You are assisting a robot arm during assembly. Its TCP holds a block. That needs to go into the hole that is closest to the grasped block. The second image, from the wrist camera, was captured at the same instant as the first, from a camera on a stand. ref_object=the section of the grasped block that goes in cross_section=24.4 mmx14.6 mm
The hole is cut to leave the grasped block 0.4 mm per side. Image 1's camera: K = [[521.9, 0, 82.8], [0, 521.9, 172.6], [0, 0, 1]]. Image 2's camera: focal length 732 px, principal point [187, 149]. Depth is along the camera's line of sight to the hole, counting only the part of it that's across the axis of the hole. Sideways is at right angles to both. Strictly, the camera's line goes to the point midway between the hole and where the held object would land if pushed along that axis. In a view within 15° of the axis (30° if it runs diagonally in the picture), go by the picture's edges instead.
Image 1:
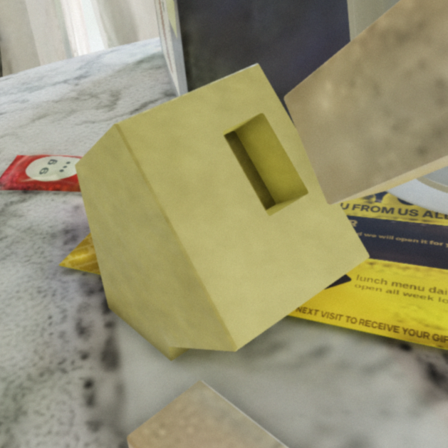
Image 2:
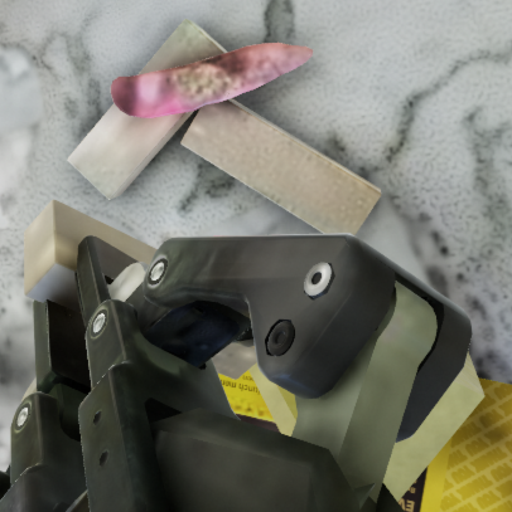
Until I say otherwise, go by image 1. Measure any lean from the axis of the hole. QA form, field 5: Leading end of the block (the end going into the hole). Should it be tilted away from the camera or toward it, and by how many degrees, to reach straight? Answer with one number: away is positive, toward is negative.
-3°

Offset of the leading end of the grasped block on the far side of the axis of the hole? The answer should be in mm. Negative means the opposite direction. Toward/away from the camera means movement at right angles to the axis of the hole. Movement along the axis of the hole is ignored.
-8.0

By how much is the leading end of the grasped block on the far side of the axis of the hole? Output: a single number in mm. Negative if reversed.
-8.0

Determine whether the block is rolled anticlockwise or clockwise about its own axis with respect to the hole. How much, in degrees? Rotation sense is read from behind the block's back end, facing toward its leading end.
clockwise, 14°

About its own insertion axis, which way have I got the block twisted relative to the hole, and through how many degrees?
Clockwise, through 14 degrees.

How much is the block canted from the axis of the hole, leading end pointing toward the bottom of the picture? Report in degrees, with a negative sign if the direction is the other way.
5

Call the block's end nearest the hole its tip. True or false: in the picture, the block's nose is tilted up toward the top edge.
False

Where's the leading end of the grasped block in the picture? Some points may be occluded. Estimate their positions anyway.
[331, 143]

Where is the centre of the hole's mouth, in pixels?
[265, 162]

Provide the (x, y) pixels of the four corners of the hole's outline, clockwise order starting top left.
[221, 131], [262, 112], [309, 192], [268, 216]

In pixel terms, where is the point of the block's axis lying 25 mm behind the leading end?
[430, 85]

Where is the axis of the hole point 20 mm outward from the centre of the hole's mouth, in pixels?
[318, 137]

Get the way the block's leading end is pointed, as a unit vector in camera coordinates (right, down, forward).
[-0.21, 0.33, 0.92]

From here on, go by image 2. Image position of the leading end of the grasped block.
[242, 335]

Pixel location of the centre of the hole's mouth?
[301, 389]

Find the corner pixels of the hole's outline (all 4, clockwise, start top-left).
[299, 347], [331, 397], [303, 433], [274, 381]

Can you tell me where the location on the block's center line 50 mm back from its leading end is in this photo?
[115, 279]

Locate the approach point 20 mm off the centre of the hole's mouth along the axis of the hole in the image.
[255, 369]

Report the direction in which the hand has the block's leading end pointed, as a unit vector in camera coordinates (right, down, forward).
[0.75, 0.44, 0.50]

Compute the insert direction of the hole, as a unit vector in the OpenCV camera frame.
[0.80, 0.44, 0.41]

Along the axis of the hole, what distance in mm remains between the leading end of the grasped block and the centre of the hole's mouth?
30.2 mm

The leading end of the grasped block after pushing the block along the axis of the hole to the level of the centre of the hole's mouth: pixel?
[313, 366]

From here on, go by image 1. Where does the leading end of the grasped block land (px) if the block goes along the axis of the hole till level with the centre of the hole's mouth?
[247, 181]
